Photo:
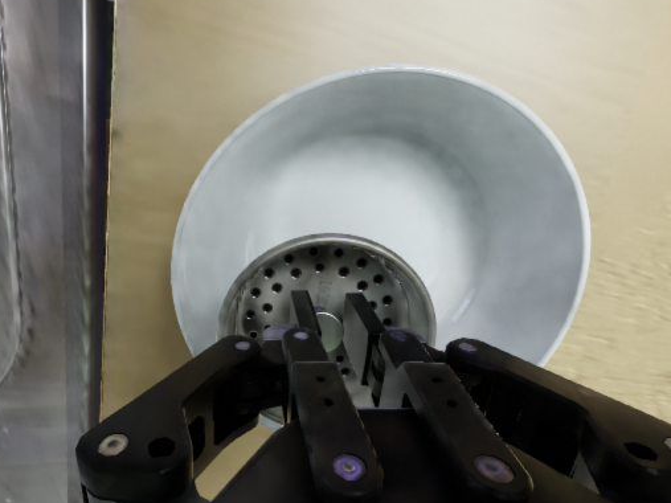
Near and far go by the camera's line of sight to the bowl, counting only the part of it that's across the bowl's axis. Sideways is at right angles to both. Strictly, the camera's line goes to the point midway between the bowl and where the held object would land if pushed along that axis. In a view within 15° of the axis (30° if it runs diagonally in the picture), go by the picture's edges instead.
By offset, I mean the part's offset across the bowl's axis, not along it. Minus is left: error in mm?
-24.2 mm
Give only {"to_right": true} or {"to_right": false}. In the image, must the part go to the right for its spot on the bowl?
{"to_right": true}
